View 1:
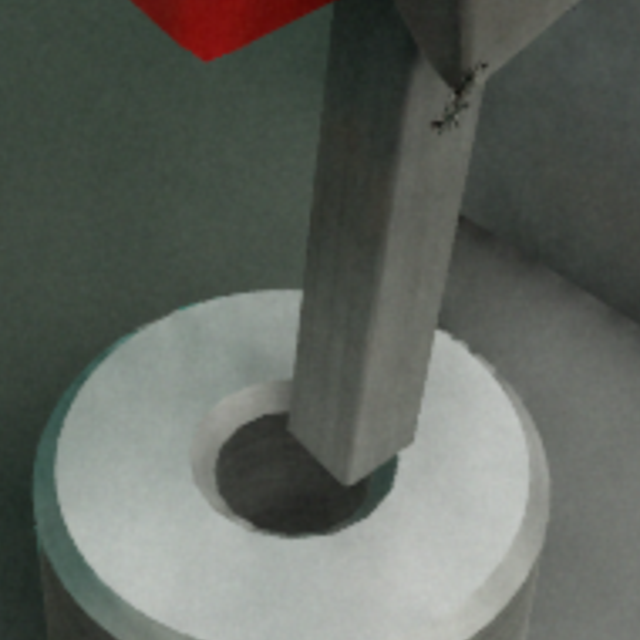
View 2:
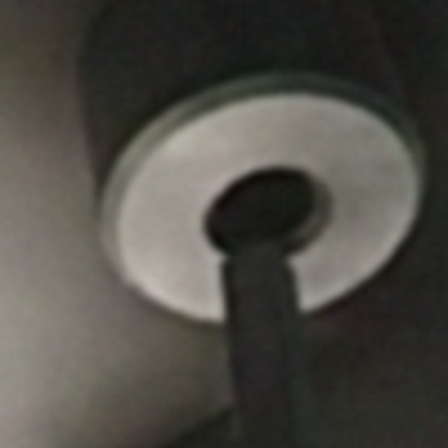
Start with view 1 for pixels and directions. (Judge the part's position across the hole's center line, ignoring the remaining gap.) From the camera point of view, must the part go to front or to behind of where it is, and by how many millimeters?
To behind, 1 mm

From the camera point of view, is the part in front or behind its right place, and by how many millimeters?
In front, 1 mm

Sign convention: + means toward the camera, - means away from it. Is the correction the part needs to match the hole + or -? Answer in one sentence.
The correction is -.

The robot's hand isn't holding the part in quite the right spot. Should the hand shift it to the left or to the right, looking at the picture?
It should shift it to the left.

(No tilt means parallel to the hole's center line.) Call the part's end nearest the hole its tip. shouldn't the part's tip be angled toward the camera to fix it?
yes

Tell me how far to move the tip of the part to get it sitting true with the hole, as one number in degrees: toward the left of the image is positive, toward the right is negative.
-3°
